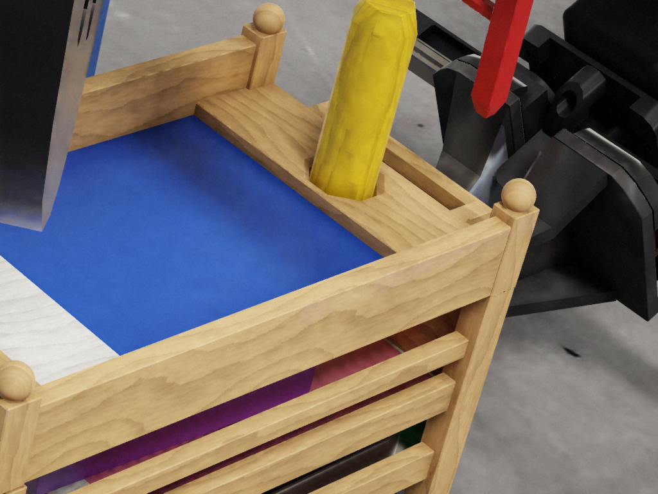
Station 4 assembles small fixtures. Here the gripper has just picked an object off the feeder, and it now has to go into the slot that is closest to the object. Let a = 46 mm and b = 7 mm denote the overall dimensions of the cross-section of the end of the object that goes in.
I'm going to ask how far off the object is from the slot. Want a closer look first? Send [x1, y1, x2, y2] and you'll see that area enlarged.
[160, 0, 560, 400]
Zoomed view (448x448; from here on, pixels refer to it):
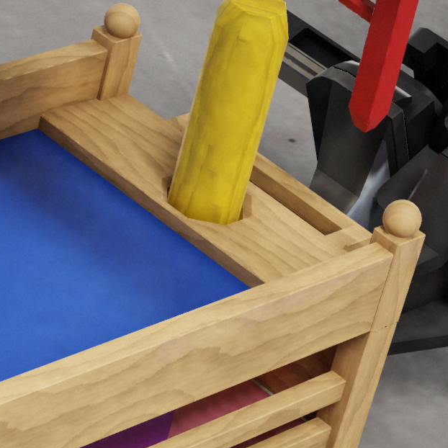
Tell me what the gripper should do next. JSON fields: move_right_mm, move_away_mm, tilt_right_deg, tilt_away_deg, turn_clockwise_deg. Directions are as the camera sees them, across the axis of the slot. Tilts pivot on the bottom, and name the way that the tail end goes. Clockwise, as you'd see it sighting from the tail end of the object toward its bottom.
{"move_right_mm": -3.0, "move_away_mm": 4.2, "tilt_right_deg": 2, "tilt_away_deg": 7, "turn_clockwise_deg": 1}
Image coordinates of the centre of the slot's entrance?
[265, 177]
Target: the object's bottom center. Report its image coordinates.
[305, 83]
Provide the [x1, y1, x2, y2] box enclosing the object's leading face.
[233, 33, 378, 135]
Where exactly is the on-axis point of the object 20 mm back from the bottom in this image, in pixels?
[321, 15]
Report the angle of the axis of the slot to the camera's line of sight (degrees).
60 degrees
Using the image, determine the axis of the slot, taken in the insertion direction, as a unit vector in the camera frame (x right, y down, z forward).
[-0.22, 0.82, 0.53]
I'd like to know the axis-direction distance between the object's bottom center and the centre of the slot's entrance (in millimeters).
30.1 mm
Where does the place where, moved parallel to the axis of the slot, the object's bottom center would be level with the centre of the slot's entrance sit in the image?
[275, 188]
